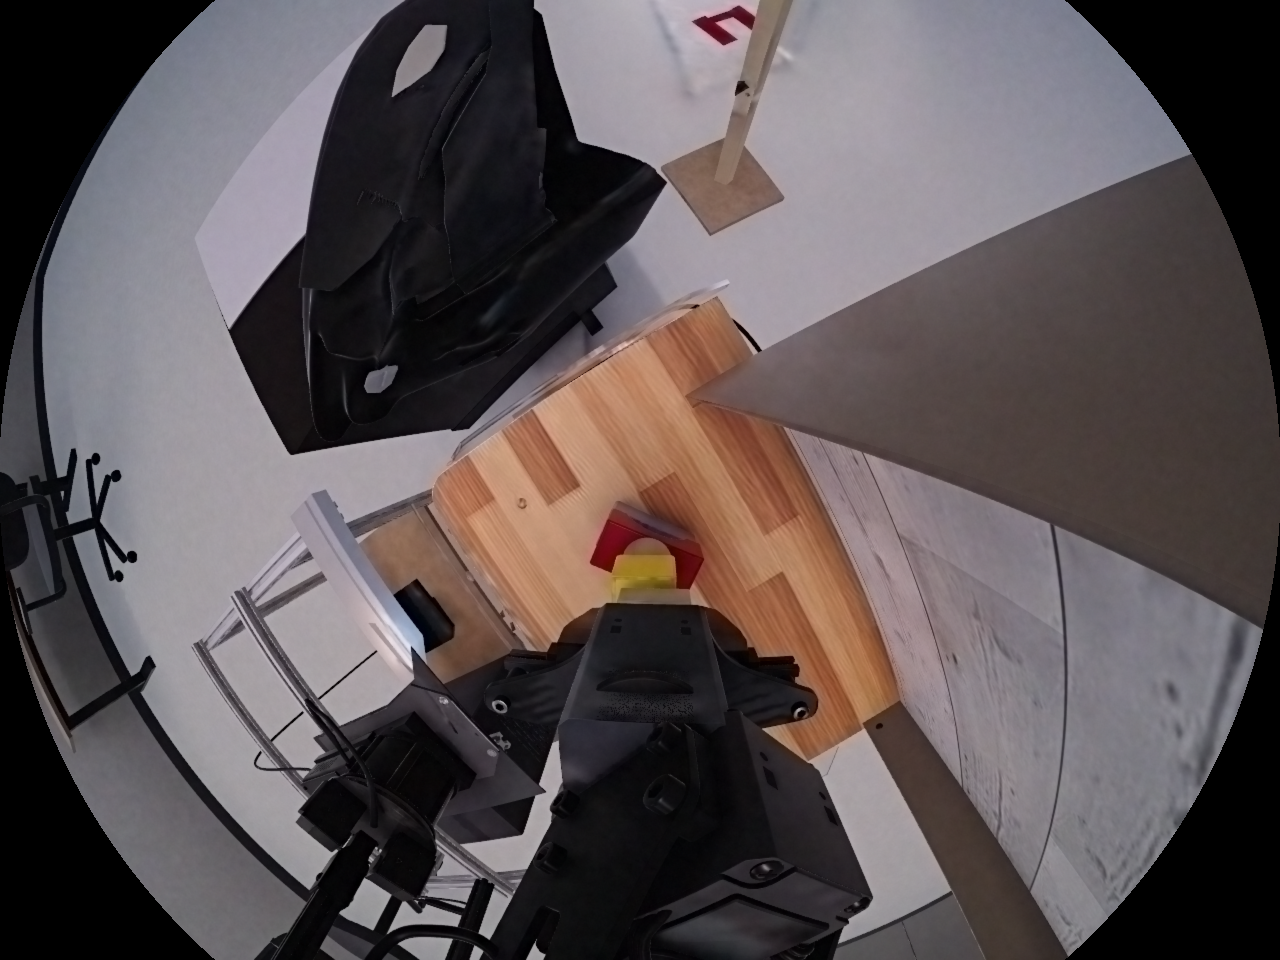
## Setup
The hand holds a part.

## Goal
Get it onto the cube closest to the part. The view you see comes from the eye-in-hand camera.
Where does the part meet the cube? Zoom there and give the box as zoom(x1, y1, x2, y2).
zoom(590, 550, 740, 700)
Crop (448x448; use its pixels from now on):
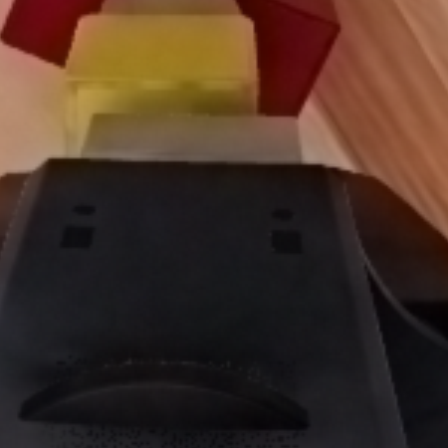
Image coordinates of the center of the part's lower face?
x=192, y=204
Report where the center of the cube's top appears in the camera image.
x=158, y=173
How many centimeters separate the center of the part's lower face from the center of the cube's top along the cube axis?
0.34 cm
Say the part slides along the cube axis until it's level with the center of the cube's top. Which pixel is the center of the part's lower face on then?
x=192, y=194
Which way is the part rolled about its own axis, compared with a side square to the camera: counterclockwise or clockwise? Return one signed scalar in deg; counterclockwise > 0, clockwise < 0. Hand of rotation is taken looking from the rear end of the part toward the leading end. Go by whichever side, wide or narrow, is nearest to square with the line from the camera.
1
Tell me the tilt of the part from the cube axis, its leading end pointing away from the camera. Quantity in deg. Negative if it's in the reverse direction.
1
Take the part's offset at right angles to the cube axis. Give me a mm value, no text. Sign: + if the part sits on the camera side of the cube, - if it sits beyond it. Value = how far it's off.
-3.1
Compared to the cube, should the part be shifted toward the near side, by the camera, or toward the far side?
Toward the near side, 3.1 mm.
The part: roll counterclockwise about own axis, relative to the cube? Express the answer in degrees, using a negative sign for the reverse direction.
0
